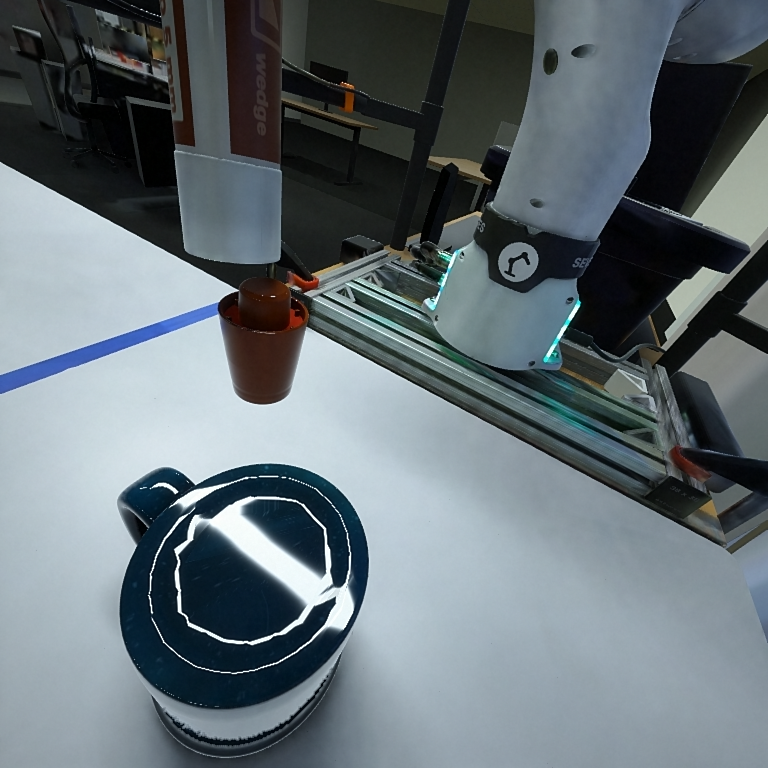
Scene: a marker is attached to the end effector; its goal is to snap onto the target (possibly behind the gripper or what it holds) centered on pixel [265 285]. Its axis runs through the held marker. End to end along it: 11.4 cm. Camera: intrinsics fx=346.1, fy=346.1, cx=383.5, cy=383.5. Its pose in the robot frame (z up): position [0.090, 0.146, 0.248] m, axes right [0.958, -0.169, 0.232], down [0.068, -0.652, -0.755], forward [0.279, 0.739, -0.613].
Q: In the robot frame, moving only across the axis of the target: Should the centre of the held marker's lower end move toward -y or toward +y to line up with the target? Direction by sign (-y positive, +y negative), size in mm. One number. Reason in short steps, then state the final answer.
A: Move to the right ≈ 6.0 mm, along [0.99, 0.11, 0.00]
Move further from the camera ≈ -5.1 mm, along [-0.11, 0.99, 0.00]
y: 6.0 × 0.11 + -5.1 × 0.99 = -4.4 mm
Answer: 4.4

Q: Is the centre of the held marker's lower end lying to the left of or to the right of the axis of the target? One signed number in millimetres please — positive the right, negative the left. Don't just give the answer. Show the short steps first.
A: Lower end at [234, 254], target at [265, 285]
Gap along the axis ≈ 4.0 mm
Pushed straight on, it lands at [235, 272]
Its miss has a component of 30.3 px to the left
Scale that way ≈ 5.08 px/mm
Offset = 30.3 / 5.08 = 6.0 mm
Answer: -6.0

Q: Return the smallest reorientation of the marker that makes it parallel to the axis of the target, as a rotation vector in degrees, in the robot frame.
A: [11, 2, 0]

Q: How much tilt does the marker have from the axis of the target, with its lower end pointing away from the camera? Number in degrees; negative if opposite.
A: -11

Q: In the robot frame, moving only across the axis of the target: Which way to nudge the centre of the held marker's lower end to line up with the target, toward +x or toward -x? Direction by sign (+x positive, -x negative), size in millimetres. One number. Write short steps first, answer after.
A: Move to the right ≈ 6.0 mm, along [0.99, 0.11, 0.00]
Move further from the camera ≈ -5.1 mm, along [-0.11, 0.99, 0.00]
x: 6.0 × 0.99 + -5.1 × -0.11 = 6.5 mm
Answer: 6.5

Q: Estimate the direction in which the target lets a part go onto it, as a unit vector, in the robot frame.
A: [0.00, 0.00, -1.00]

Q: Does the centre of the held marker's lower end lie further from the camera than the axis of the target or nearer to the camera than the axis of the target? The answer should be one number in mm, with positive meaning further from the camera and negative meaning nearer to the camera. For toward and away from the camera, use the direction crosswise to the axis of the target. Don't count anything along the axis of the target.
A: 5.1

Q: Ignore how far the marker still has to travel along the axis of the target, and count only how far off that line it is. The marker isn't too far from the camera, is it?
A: Yes, it is.

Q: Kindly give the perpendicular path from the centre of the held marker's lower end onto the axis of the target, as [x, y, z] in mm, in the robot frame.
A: [6.5, -4.4, 0.0]

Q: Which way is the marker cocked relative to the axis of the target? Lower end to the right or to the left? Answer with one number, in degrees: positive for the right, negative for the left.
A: 1

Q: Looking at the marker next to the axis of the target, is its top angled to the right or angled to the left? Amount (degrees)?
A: left, 1 degree

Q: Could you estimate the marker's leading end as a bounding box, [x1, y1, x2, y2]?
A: [184, 245, 280, 264]

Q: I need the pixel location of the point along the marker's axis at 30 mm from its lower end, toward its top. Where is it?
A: [226, 66]

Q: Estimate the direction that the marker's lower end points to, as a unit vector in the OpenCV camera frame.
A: [-0.16, 0.87, 0.47]

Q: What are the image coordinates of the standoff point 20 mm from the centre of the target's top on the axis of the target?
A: [268, 179]

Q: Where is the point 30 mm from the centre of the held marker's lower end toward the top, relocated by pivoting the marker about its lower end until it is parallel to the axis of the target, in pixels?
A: [228, 62]

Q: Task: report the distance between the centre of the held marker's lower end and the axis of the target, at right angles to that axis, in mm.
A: 7.8 mm
